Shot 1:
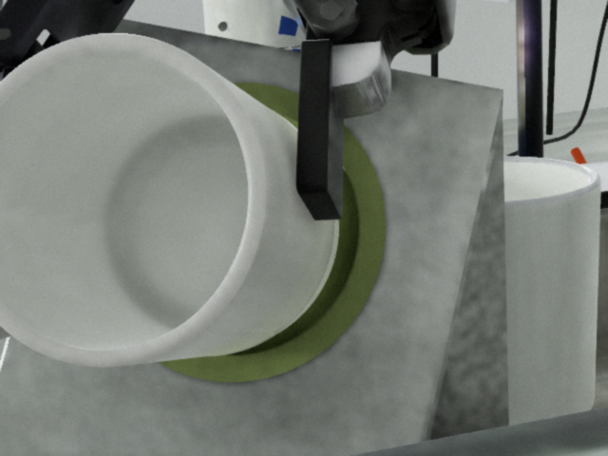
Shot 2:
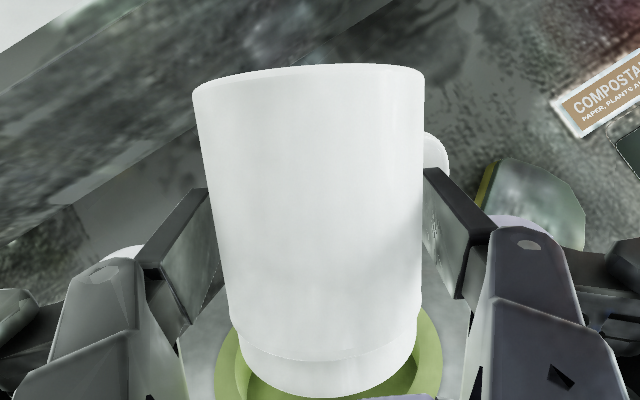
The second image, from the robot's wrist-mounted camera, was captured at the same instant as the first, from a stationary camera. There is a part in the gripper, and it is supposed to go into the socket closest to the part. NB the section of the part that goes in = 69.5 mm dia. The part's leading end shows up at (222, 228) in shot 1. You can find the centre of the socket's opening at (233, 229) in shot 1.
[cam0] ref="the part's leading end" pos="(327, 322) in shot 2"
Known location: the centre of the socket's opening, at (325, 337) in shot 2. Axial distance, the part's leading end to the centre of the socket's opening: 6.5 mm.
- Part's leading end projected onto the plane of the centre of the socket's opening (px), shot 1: (228, 232)
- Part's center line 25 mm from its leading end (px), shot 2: (322, 264)

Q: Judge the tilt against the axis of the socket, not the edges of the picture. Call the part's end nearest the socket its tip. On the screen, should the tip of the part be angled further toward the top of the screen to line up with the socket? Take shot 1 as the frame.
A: No

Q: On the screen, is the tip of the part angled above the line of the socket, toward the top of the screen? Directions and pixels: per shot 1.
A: Yes
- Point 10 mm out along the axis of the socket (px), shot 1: (226, 222)

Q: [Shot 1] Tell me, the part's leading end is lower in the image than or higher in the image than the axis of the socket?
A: Lower

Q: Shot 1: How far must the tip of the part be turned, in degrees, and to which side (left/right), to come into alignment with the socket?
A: 4 degrees, left

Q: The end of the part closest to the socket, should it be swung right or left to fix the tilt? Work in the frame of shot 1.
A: It should be swung left.
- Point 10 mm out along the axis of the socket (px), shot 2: (321, 317)
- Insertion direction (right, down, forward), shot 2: [0.14, 0.93, 0.34]
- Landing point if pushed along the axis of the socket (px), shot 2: (329, 335)
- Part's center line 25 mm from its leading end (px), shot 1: (194, 221)

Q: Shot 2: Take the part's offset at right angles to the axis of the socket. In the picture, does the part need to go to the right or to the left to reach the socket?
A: It needs to go to the left.

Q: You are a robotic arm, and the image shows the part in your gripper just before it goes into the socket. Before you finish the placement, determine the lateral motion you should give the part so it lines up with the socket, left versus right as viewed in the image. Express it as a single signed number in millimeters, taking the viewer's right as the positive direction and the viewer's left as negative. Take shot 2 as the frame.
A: -2 mm
